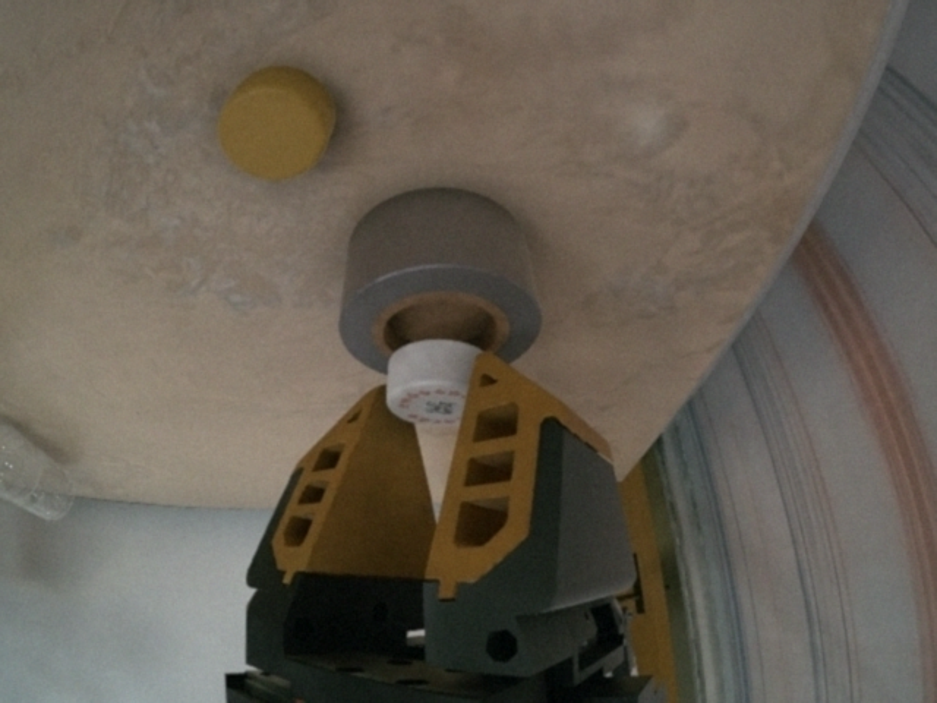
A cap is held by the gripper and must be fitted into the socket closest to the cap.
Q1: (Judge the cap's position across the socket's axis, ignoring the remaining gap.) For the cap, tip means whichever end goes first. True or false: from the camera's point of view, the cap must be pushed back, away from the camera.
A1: False

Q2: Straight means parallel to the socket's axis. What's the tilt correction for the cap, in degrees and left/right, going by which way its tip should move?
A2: 4° left

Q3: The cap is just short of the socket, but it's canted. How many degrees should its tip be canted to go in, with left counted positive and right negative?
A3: +4°

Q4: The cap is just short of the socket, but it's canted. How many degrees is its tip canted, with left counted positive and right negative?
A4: -4°
